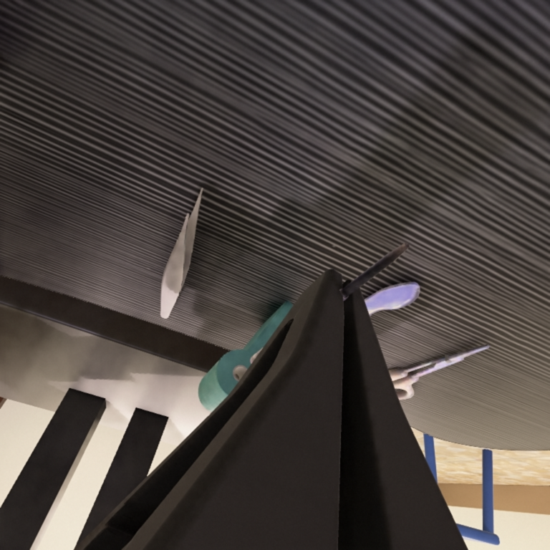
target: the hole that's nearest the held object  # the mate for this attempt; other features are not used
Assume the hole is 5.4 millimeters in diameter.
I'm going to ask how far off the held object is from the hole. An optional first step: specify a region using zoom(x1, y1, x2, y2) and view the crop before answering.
zoom(190, 330, 290, 430)
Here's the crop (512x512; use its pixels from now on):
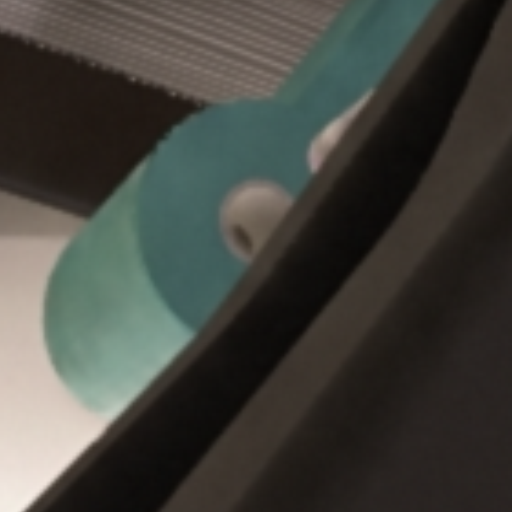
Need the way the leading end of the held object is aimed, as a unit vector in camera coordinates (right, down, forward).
[-0.40, 0.48, 0.78]
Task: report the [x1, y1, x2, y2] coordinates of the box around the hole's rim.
[227, 187, 292, 256]
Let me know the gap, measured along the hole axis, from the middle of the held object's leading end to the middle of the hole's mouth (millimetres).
22.0
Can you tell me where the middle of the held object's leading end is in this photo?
x=335, y=160
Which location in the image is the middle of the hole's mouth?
x=260, y=221
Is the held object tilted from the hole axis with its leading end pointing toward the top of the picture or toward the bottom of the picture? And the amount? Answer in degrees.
Unclear from this view: somewhere between 17.0° up and 24.0° down. A closer look or another angle would help.
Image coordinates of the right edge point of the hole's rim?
x=292, y=225
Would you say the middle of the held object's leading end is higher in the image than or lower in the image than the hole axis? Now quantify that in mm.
1.6 mm lower
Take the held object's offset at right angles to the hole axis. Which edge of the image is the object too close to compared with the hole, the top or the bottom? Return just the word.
bottom
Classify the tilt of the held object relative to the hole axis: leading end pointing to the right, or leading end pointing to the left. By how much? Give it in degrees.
Hard to tell from this view: somewhere between 13.0° left and 28.0° right. A closer look or another angle would help.
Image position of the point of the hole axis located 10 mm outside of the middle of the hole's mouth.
x=301, y=187
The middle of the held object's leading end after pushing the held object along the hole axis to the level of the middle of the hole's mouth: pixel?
x=238, y=239
